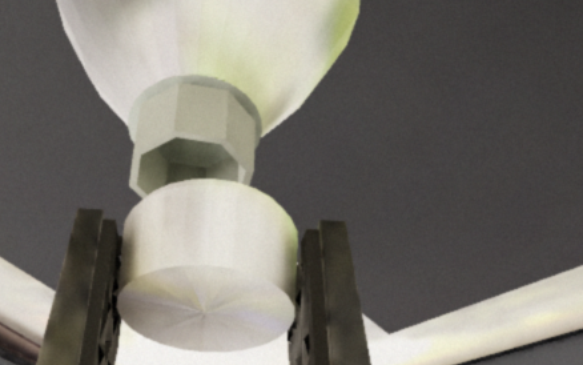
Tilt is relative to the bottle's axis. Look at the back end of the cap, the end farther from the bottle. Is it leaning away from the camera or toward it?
Away
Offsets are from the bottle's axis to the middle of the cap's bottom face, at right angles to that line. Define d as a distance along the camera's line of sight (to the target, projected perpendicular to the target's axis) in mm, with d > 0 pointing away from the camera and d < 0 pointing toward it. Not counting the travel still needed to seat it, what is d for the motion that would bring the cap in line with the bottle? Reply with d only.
4
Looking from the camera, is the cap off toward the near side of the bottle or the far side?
Near side
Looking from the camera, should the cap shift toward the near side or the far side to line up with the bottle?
Far side
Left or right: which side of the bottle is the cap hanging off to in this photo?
right
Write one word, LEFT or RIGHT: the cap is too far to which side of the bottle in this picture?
RIGHT
